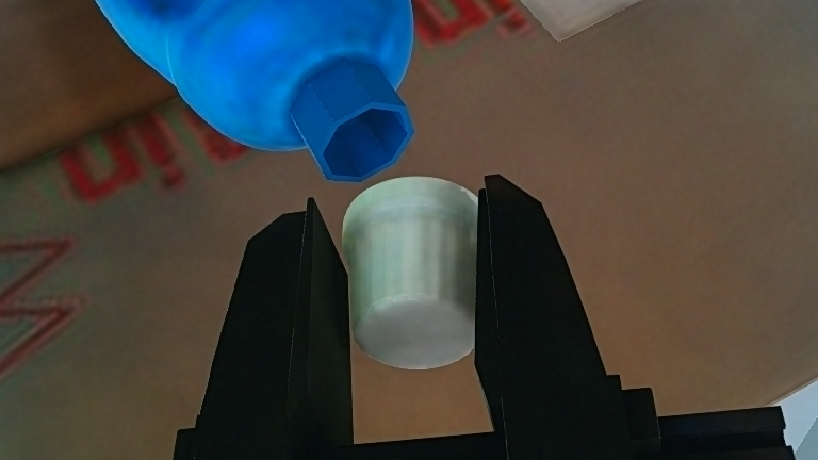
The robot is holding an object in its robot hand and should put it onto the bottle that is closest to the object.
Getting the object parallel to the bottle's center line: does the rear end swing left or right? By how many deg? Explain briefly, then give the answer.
Leading end at [417, 224]
20 mm back along its center line: [416, 317]
If it were straight, that would be at [472, 311]
The difference has a component of 49.8 px left
At about 6.17 px/mm, that's 49.8 / 6.17 = 8.1 mm
Its rear end leans asin(8.1 / 20) = 24° that way, so its leading end points right
Answer: 24 deg right

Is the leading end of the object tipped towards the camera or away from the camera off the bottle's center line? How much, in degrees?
14 deg away
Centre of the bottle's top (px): [366, 143]
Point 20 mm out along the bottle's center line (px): [414, 218]
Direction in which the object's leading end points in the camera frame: [0.01, -0.75, 0.66]
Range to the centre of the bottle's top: 17.5 cm
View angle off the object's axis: 48 deg
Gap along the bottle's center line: 21.5 mm
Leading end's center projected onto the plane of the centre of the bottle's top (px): [365, 144]
